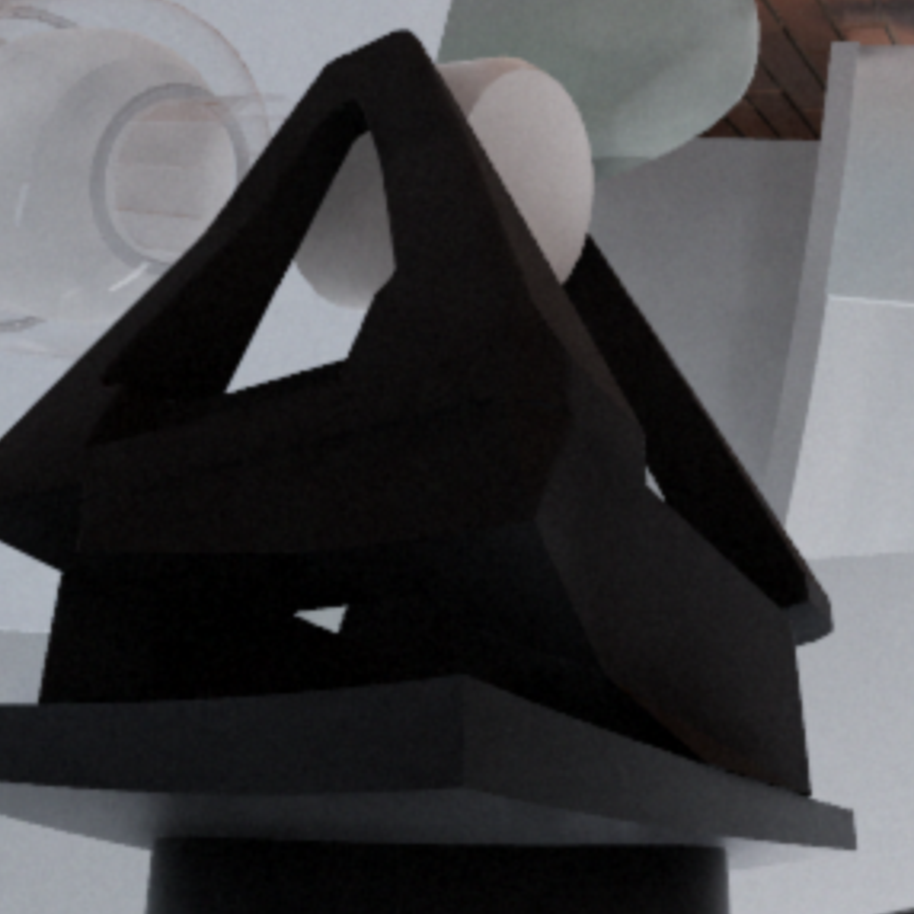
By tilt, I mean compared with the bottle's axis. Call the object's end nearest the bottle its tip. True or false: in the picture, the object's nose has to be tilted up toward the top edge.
True
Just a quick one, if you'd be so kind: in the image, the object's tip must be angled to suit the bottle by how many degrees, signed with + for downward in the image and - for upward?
-3°
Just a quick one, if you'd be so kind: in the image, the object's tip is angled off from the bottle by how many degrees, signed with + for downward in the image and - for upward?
+3°
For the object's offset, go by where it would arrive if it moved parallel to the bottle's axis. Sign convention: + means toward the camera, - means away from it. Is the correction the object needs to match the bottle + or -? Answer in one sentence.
The correction is -.
